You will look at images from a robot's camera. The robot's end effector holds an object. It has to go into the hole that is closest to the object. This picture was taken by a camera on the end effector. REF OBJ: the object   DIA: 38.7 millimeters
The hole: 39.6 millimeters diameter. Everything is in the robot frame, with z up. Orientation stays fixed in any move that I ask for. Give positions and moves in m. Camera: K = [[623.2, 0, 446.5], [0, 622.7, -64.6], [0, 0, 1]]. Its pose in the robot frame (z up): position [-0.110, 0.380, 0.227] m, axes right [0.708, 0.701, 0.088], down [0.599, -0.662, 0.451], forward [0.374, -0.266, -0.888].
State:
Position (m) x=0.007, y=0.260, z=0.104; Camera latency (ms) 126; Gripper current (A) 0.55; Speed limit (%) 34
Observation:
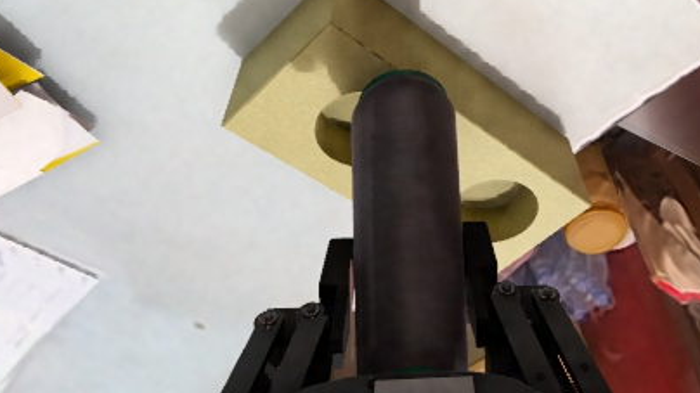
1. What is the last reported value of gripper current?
0.55 A
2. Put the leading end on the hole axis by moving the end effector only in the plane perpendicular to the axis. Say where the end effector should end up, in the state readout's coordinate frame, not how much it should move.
x=0.005, y=0.240, z=0.104
